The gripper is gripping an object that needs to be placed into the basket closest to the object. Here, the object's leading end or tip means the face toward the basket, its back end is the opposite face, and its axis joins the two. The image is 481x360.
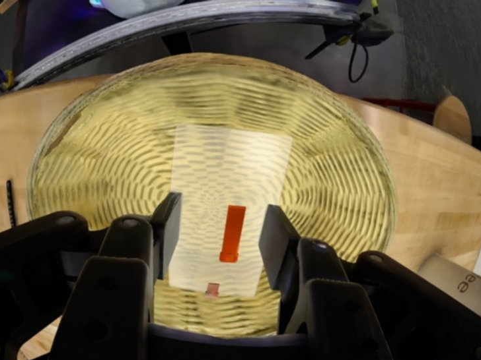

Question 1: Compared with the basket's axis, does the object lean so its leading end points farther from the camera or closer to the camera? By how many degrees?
4 degrees closer
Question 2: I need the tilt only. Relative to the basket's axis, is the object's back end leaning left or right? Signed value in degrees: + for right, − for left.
+1
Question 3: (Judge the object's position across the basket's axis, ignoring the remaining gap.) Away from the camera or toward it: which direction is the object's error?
Toward the camera.
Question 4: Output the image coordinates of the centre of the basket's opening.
(208, 241)
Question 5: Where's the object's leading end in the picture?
(221, 224)
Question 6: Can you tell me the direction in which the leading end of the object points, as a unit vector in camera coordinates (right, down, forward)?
[-0.11, -0.31, 0.94]
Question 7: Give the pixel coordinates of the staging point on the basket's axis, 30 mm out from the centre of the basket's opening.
(206, 277)
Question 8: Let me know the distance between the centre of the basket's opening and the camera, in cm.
11.2 cm
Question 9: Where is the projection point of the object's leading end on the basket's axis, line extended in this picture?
(208, 245)
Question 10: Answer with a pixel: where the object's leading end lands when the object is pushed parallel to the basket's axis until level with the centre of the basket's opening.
(221, 221)
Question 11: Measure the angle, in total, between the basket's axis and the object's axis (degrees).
4
